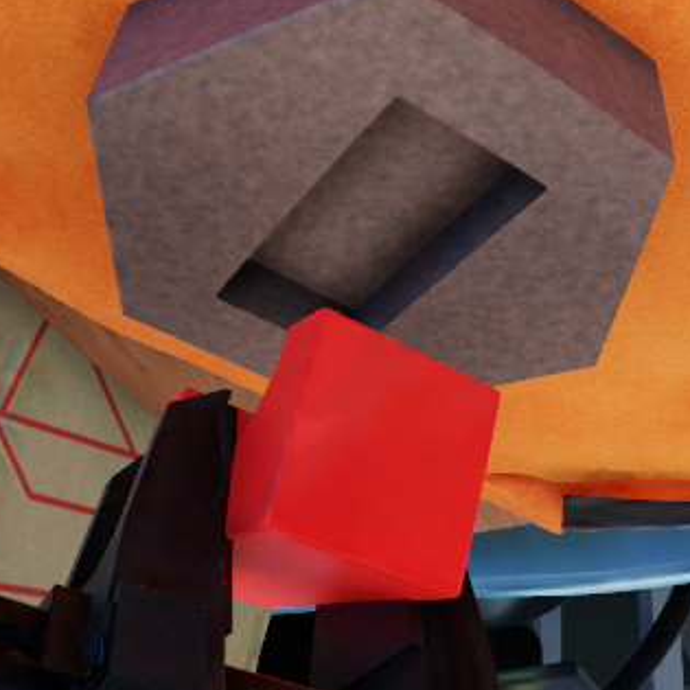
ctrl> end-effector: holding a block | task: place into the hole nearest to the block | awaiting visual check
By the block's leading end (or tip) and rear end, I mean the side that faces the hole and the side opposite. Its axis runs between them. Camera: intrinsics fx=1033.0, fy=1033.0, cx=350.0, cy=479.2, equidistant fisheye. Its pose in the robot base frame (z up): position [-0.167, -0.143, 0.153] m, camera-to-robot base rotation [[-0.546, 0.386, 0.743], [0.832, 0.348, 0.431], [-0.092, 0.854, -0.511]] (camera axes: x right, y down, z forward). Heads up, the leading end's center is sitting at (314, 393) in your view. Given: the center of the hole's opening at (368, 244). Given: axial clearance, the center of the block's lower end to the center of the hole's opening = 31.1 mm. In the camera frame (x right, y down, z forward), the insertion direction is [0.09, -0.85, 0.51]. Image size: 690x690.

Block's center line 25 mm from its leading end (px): (273, 548)
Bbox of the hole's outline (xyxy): [213, 94, 549, 359]
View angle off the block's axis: 69.8°
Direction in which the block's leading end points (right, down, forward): [0.23, -0.93, 0.28]
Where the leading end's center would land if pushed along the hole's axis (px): (334, 247)

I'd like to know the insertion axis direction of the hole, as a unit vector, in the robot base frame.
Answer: [0.00, 0.00, -1.00]

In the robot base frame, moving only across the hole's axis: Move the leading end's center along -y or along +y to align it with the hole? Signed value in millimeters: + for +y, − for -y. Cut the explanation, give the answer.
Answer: 4.1

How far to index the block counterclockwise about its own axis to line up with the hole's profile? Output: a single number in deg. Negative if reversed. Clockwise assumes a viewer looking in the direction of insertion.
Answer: -0.1

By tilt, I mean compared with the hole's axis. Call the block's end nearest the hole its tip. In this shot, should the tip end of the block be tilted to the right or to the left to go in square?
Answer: It should be tilted to the left.

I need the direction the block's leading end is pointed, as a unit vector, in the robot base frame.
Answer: [-0.28, -0.01, -0.96]

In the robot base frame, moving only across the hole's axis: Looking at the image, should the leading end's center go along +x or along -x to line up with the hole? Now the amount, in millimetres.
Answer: -x, 4.3 mm

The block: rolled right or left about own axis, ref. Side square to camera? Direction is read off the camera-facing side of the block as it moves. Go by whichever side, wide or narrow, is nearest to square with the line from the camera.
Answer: Right

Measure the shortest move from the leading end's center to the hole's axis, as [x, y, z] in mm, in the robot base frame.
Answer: [-4.3, 4.1, 0.0]

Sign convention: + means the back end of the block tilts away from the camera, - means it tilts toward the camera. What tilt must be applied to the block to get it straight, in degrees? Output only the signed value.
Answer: -14.7
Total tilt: 16.3°
